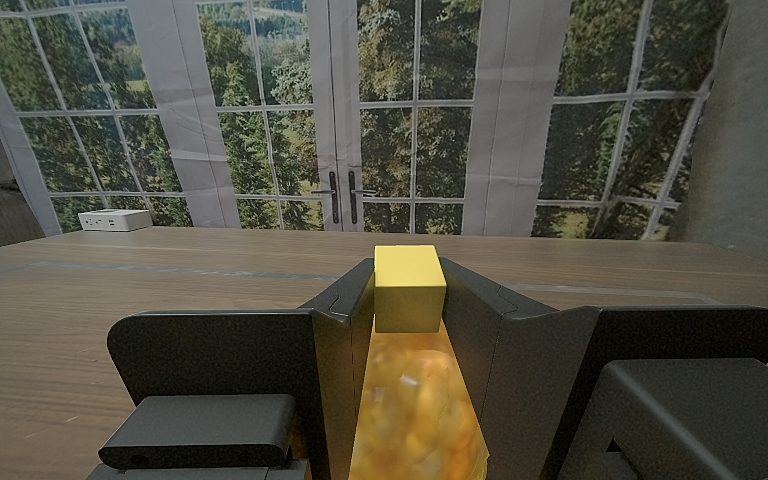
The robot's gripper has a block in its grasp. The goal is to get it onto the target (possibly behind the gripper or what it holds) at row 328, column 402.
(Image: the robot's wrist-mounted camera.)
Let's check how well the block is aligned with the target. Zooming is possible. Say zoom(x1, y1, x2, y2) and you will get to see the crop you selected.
zoom(340, 240, 460, 360)
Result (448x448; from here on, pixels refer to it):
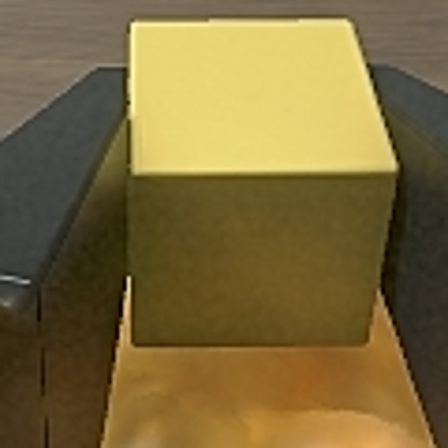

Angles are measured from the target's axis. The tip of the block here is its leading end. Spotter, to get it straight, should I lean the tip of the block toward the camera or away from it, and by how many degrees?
Toward the camera, 15.4°

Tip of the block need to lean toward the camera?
Yes

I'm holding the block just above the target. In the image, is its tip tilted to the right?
No

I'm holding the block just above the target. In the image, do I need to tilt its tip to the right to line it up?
Yes

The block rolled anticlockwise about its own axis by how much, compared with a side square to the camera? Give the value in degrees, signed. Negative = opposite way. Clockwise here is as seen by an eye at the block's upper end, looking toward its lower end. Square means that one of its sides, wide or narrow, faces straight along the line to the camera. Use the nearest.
7.5

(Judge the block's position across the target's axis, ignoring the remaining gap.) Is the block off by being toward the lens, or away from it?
Away from the lens, 5.8 mm.

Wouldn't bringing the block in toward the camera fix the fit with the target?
Yes

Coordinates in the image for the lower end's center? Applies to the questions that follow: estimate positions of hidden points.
(240, 259)

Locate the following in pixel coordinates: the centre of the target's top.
(233, 332)

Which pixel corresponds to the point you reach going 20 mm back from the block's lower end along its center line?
(249, 122)

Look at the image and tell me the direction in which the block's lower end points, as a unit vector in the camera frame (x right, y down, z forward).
[0.00, 0.84, 0.54]

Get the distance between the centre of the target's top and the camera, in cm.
11.4 cm

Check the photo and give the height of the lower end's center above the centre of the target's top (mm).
5.5 mm

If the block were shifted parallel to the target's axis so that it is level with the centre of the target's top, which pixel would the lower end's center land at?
(239, 301)

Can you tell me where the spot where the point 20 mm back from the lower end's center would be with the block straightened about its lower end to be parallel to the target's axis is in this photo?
(243, 95)

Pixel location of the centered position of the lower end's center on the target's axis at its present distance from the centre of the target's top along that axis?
(234, 288)
